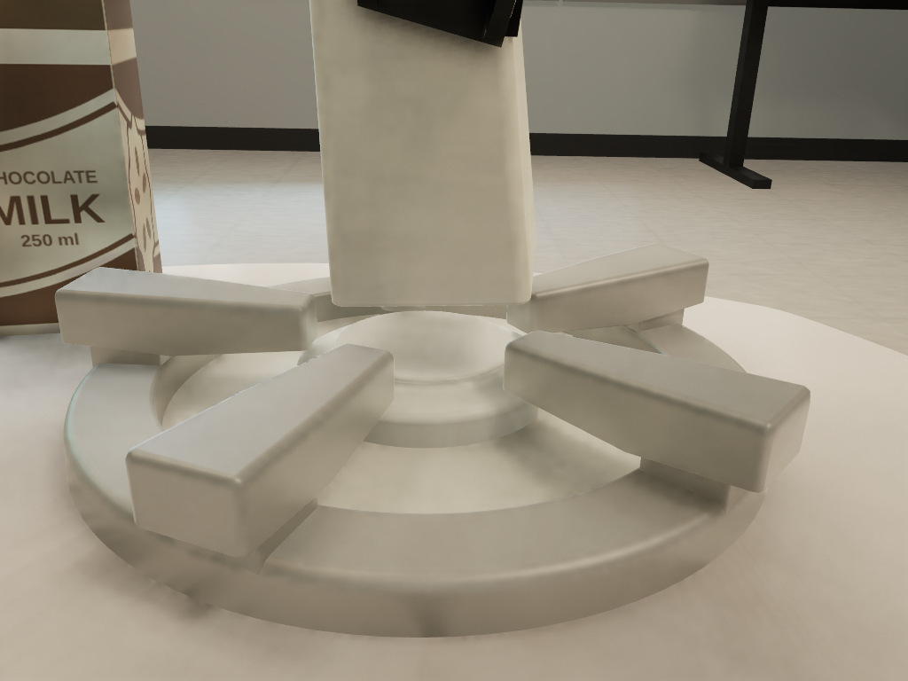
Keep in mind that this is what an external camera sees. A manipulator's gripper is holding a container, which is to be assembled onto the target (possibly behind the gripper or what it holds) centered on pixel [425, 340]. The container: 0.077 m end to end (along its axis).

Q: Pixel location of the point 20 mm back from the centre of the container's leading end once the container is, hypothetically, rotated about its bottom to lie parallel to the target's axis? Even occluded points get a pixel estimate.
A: x=443, y=164
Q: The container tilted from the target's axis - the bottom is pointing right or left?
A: right
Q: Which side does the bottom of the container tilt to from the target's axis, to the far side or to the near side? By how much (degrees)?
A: far side, 3.2 degrees
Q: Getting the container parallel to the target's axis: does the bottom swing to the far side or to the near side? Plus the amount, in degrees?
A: near side, 3.2 degrees
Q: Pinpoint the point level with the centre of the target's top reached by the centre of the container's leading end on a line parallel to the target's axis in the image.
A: x=440, y=342
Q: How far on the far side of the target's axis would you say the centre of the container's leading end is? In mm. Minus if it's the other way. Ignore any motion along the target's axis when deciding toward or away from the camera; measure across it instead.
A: -0.8
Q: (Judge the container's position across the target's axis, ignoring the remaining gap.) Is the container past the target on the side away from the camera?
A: No
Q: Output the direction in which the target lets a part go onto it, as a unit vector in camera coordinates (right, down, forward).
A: [-0.02, 0.93, 0.37]
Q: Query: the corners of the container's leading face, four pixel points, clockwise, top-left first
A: x=372, y=243, x=537, y=240, x=530, y=306, x=328, y=308
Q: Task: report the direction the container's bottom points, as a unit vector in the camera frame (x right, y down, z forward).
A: [0.06, 0.90, 0.43]
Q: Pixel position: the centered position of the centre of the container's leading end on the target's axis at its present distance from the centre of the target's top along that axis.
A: x=425, y=269
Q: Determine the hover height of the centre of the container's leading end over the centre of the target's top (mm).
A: 14.6 mm
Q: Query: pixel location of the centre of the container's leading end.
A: x=442, y=271
